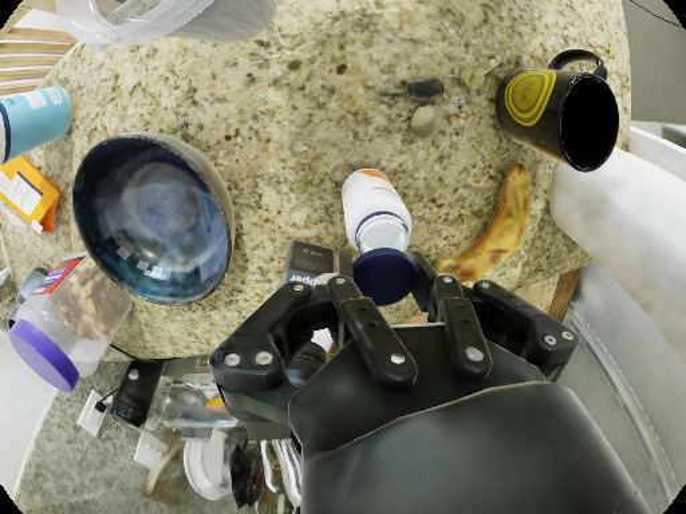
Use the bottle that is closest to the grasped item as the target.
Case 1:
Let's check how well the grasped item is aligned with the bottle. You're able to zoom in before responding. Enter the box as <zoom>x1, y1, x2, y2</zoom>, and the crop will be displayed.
<zoom>290, 170, 430, 310</zoom>
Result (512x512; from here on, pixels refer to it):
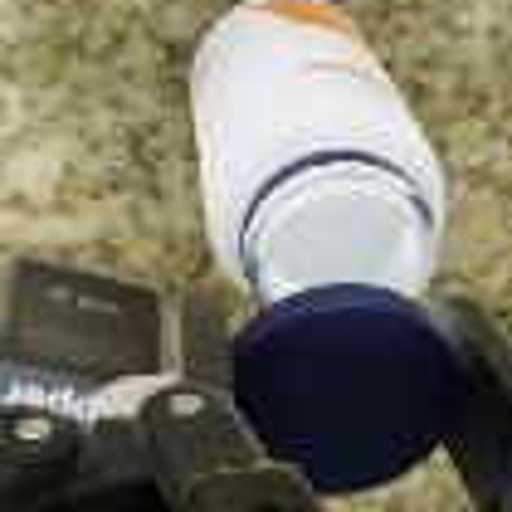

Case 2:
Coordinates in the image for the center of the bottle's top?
[346, 269]

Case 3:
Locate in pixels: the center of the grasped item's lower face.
[336, 383]

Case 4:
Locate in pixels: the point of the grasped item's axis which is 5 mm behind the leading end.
[340, 403]

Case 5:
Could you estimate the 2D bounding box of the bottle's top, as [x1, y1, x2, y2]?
[258, 190, 431, 341]

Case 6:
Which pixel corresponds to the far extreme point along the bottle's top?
[365, 338]

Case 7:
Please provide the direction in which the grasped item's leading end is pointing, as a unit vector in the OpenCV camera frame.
[-0.04, -0.57, 0.82]

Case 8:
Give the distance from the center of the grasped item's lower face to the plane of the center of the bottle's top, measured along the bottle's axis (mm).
35.2 mm

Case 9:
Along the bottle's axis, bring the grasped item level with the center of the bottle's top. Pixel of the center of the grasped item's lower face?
[306, 269]

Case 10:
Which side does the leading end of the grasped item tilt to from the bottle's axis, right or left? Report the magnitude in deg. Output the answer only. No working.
right, 1 degree

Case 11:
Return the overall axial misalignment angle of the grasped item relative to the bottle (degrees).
1 degree
